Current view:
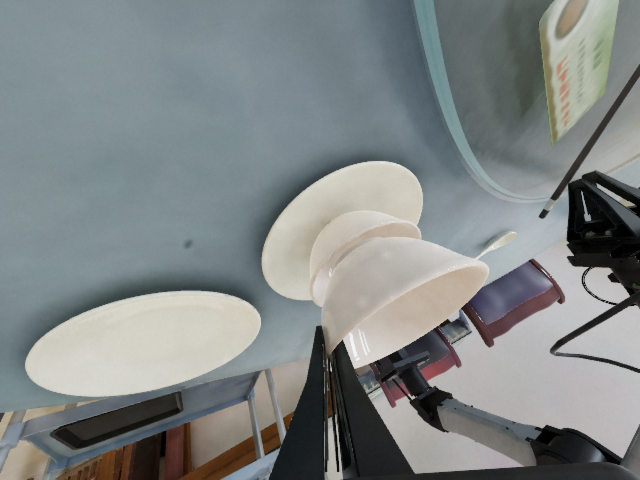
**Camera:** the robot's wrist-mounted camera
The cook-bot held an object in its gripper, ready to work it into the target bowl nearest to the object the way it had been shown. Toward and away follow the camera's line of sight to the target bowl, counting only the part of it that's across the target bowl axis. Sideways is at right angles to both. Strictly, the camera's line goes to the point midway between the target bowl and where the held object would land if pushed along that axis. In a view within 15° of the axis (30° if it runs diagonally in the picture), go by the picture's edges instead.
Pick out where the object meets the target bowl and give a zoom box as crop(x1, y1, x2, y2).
crop(250, 90, 520, 360)
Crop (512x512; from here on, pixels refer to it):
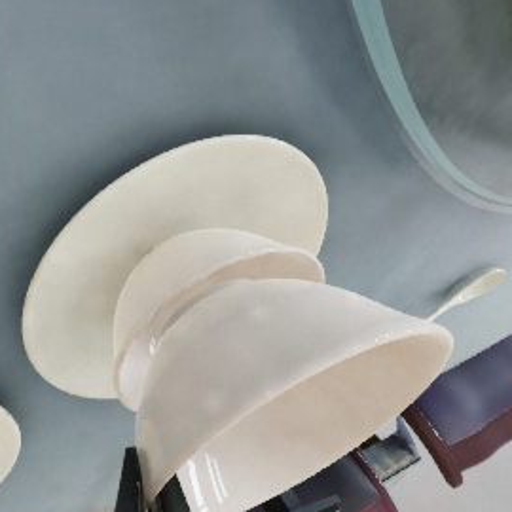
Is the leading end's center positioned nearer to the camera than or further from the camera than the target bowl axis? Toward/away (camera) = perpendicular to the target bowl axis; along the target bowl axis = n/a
nearer
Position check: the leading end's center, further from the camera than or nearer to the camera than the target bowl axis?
nearer
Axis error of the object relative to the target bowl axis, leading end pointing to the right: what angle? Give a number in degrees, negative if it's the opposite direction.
1
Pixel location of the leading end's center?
[212, 325]
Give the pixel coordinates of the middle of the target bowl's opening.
[224, 343]
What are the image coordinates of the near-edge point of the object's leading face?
[191, 296]
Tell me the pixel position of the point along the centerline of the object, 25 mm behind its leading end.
[246, 374]
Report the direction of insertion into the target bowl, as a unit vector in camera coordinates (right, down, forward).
[-0.40, -0.65, 0.65]
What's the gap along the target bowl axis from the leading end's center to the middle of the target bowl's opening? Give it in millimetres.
5 mm
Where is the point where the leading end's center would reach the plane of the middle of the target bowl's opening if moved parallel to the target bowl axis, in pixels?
[206, 316]
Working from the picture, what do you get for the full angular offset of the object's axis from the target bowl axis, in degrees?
1
